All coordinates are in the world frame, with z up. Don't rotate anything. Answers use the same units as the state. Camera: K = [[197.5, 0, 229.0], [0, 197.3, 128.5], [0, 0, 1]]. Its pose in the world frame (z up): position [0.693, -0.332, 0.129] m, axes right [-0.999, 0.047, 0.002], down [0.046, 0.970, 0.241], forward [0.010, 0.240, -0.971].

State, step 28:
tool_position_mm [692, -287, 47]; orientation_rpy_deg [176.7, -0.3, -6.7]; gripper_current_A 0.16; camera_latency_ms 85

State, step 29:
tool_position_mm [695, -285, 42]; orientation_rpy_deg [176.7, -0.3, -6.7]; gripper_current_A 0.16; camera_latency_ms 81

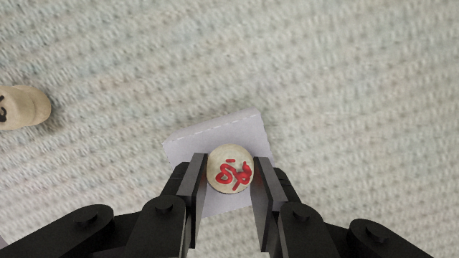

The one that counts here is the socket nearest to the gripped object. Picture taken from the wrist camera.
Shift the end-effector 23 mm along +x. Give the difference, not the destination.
[23, 0, 0]

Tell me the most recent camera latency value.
81 ms

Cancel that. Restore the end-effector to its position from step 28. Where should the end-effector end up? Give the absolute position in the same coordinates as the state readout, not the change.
[692, -287, 47]

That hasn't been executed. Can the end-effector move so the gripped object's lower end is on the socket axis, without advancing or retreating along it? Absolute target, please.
[696, -279, 42]
